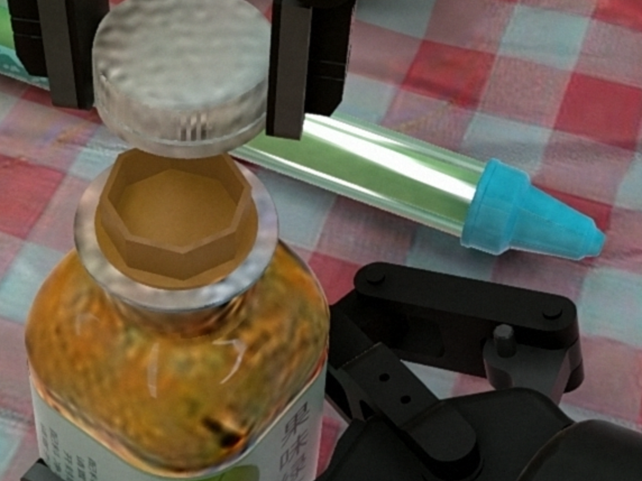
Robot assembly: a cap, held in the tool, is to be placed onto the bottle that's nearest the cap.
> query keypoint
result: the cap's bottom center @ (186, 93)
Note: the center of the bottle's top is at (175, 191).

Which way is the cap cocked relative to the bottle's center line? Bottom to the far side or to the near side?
near side
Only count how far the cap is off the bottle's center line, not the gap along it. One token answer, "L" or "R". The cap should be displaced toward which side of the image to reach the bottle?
L
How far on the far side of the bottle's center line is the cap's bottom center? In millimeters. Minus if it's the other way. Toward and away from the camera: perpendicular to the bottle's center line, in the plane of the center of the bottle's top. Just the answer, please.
10.8
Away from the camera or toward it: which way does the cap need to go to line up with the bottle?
toward
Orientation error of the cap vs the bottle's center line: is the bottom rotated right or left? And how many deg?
0°
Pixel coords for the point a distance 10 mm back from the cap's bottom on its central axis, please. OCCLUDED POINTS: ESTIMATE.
(186, 55)
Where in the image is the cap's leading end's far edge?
(185, 32)
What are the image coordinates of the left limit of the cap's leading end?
(94, 94)
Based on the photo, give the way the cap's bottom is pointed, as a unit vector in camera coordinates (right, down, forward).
[-0.08, 0.64, 0.76]
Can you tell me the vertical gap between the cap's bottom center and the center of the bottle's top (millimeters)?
17.2 mm
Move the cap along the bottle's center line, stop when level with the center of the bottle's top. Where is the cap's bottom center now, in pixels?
(187, 149)
